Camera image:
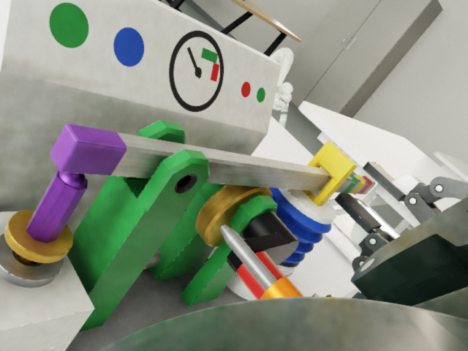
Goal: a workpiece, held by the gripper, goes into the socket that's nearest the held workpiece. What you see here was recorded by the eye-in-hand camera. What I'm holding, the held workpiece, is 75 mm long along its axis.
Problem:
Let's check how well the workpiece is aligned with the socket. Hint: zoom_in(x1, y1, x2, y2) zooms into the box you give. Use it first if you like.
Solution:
zoom_in(150, 160, 290, 300)
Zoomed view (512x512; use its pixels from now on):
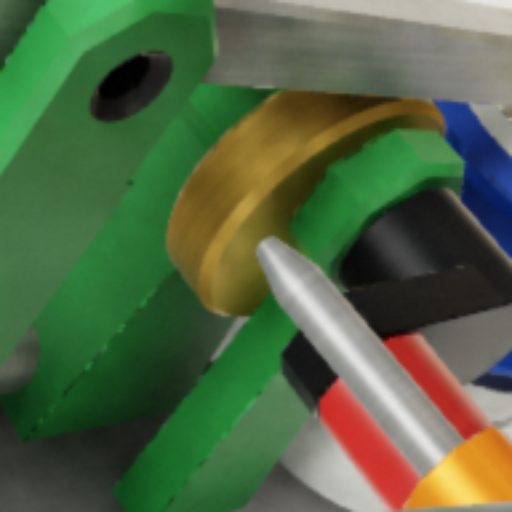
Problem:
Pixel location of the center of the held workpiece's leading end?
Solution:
x=265, y=244
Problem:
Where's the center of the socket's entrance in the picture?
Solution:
x=131, y=86
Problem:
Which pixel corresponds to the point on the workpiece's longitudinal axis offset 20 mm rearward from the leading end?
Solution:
x=374, y=376
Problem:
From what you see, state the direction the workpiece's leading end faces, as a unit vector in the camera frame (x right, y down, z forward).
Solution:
[-0.60, -0.66, 0.45]
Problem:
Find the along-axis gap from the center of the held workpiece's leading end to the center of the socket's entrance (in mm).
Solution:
16.4
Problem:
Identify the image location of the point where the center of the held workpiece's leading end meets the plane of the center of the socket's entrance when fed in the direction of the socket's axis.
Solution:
x=188, y=144
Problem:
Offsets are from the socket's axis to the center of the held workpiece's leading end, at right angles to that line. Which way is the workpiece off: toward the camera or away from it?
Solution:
Away from the camera, 18.3 mm.
